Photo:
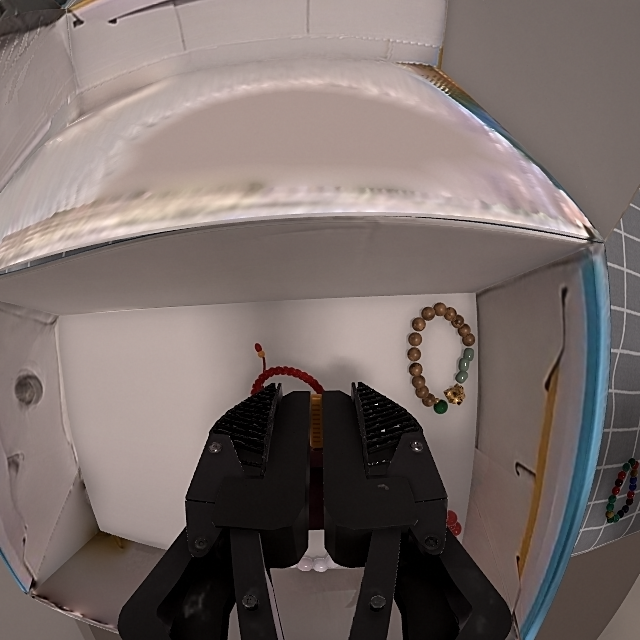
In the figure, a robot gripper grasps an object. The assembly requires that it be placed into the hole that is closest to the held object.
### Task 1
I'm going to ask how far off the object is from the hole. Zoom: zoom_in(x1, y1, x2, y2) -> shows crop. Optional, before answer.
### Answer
zoom_in(260, 380, 360, 480)
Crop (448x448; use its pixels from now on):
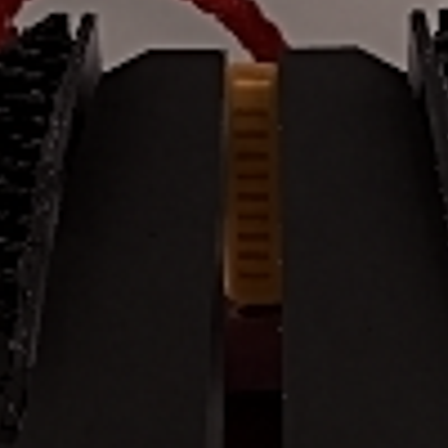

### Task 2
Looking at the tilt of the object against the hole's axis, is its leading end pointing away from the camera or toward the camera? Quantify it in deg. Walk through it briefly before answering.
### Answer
If it were straight, the object would be seen about 71° from end-on
It's seen about 58° from end-on
Its tail end leans 71 - 58 = 13° toward the camera, so its leading end points away from the camera
=> away, 13 degrees

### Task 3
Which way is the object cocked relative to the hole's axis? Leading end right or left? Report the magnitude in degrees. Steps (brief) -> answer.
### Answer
Leading end at (256, 300)
30 mm back along its center line: (251, 68)
If it were straight, that would be at (230, 54)
The difference has a component of 19.5 px right
At about 8.93 px/mm, that's 19.5 / 8.93 = 2.2 mm
Its tail end leans asin(2.2 / 30) = 4° that way, so its leading end points left
=> left, 4 degrees
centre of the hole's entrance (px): (271, 309)
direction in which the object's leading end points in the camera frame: [0.02, 0.99, 0.15]
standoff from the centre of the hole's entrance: 0.6 mm
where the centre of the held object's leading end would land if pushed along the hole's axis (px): (257, 305)
